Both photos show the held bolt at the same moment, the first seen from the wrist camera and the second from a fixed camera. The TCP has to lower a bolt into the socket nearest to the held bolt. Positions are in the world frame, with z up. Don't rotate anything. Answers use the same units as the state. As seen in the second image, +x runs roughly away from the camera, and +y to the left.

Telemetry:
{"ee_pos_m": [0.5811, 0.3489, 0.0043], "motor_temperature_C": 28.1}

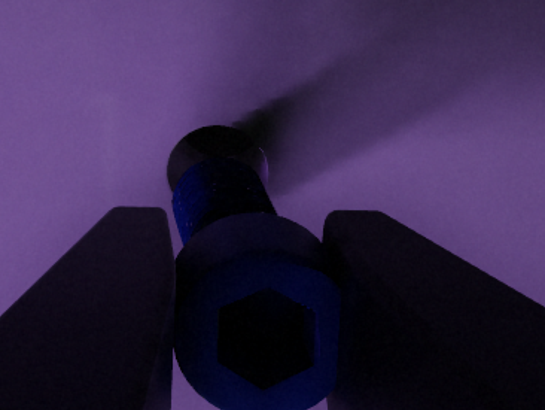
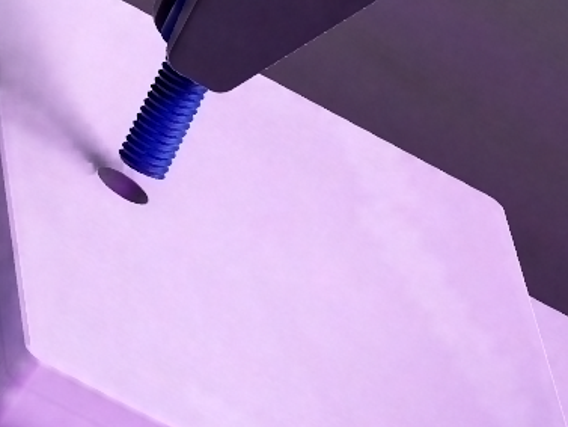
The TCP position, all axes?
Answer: [0.5811, 0.3489, 0.0043]

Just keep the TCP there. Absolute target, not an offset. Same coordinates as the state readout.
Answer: [0.5811, 0.3489, 0.0043]

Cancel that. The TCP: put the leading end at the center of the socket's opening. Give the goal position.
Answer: [0.5807, 0.3496, 0.0003]
